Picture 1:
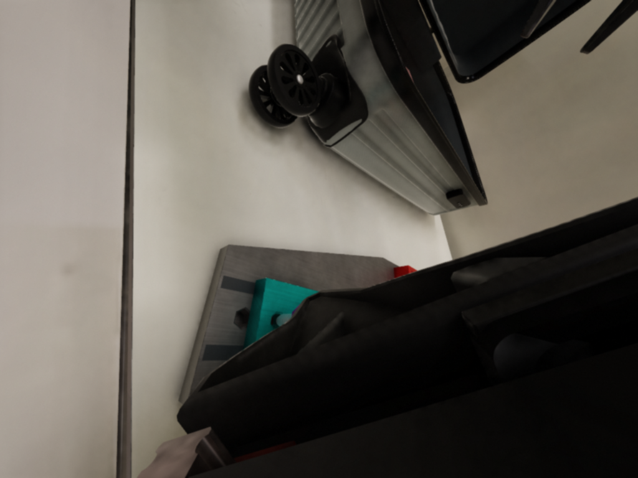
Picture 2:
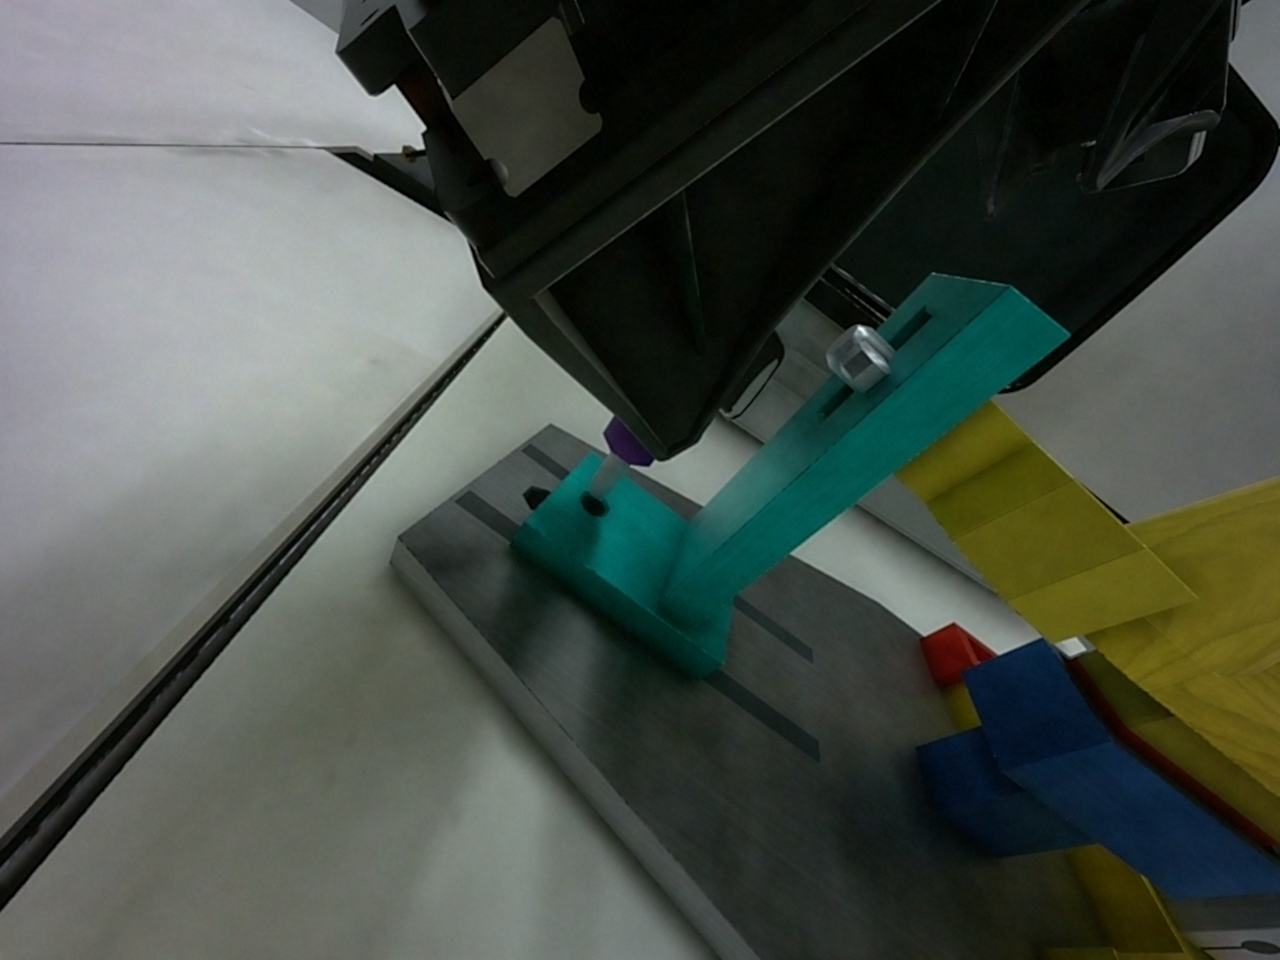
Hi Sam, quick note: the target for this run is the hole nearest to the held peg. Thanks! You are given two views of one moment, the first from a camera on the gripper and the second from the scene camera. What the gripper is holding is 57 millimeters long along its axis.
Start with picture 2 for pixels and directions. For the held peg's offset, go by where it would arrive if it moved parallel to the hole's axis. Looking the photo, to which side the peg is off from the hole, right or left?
Left
